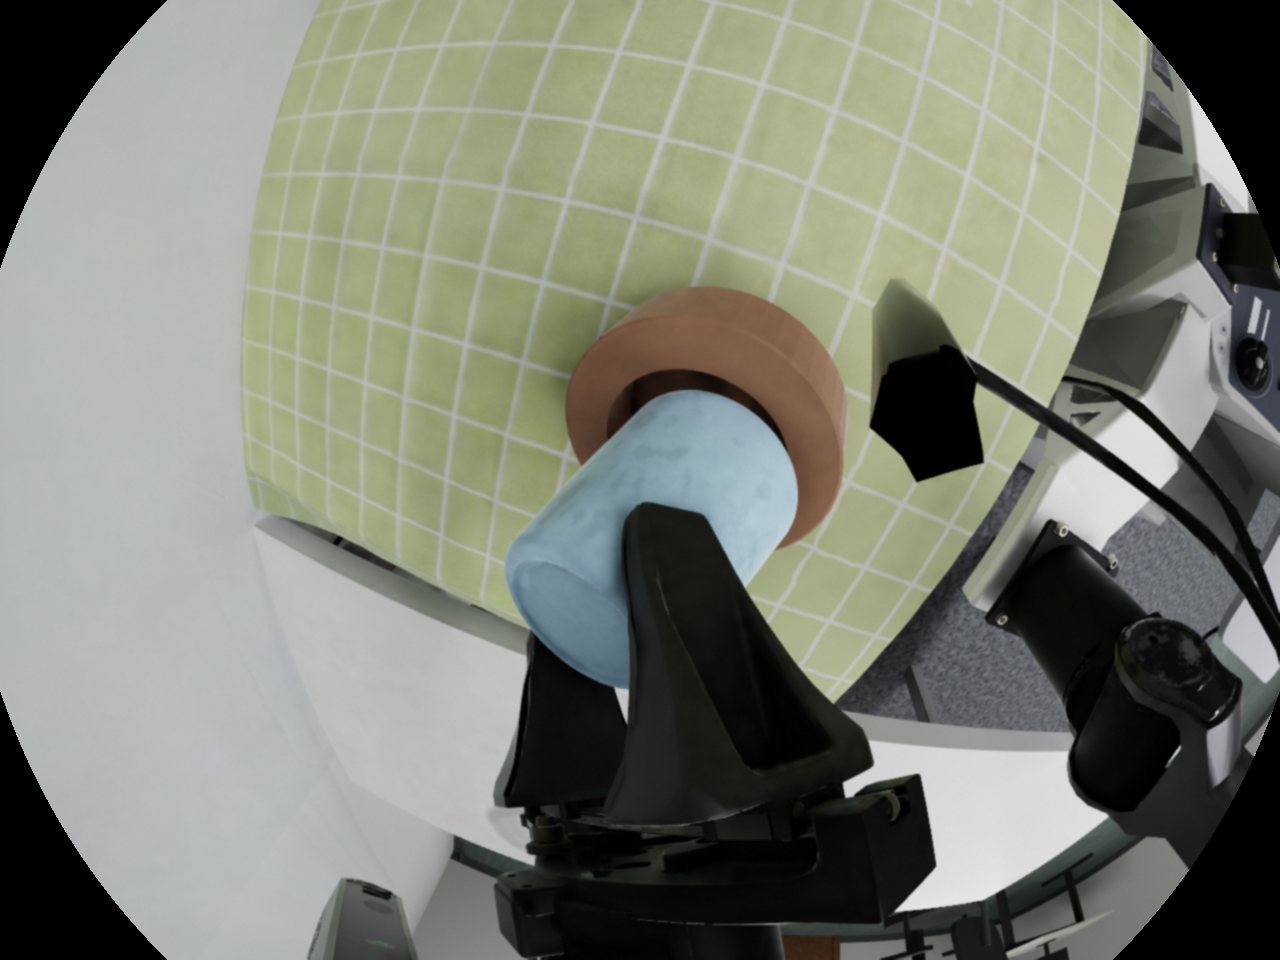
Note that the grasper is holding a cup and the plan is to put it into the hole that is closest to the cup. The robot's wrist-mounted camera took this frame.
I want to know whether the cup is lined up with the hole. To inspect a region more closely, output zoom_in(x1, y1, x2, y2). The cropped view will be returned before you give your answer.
zoom_in(520, 290, 990, 760)
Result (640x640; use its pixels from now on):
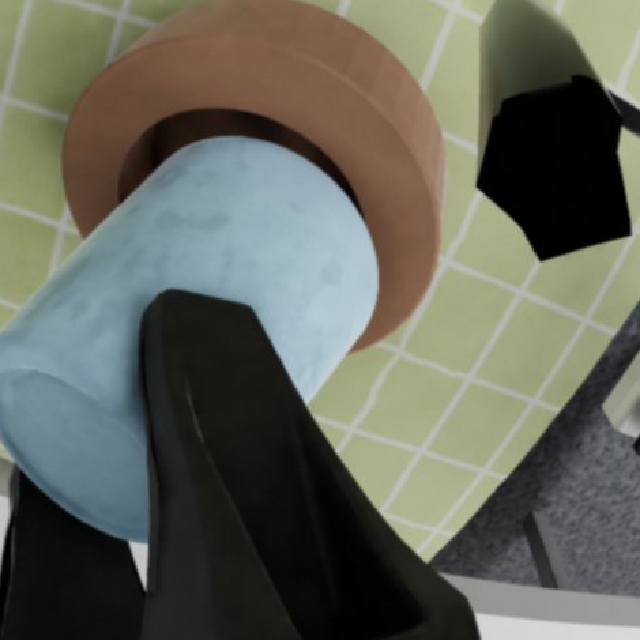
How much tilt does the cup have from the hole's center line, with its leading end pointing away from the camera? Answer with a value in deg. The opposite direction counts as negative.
5
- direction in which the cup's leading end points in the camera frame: [0.53, -0.48, 0.70]
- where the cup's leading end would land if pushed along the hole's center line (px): (259, 243)
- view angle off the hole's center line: 42°
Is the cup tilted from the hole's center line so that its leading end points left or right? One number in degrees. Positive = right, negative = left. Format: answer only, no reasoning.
10
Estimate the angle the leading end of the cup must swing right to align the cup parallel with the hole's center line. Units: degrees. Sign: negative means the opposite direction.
-10
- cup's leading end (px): (251, 260)
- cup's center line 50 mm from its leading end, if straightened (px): (185, 394)
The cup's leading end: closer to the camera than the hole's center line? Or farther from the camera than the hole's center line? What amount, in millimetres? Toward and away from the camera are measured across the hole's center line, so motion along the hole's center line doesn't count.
farther, 1.8 mm
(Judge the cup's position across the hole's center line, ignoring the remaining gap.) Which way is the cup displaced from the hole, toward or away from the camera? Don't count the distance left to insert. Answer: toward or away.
away
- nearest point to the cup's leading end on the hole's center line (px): (227, 243)
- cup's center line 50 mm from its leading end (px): (158, 364)
